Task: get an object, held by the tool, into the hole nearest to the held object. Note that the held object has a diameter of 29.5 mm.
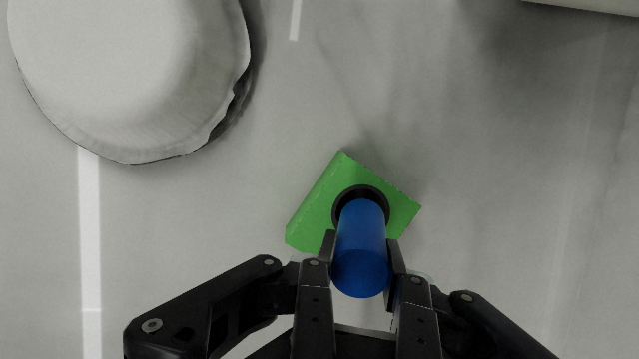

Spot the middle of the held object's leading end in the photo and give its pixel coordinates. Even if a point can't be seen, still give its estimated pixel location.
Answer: [362, 218]
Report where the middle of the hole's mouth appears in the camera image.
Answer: [360, 213]
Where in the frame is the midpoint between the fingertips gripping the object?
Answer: [360, 249]
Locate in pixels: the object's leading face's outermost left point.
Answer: [340, 216]
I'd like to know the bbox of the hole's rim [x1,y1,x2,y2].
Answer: [335, 188, 385, 237]
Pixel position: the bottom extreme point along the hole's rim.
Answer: [360, 237]
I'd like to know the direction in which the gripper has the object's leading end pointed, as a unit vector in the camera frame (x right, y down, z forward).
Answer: [0.15, -0.33, 0.93]
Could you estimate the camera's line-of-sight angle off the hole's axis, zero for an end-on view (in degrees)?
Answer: 20.7 deg
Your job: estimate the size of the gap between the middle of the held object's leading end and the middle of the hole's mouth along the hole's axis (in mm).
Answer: 4.3 mm
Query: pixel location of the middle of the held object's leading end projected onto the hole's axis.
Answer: [362, 215]
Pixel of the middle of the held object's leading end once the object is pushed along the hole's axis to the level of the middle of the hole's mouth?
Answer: [360, 216]
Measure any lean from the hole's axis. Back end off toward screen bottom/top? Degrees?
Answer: Toward screen bottom, 9.4°
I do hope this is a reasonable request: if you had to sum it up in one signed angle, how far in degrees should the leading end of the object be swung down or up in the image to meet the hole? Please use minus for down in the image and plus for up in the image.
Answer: -9.4°
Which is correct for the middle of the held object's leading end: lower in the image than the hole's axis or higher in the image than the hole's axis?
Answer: Lower
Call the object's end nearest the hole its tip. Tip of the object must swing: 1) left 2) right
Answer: 1
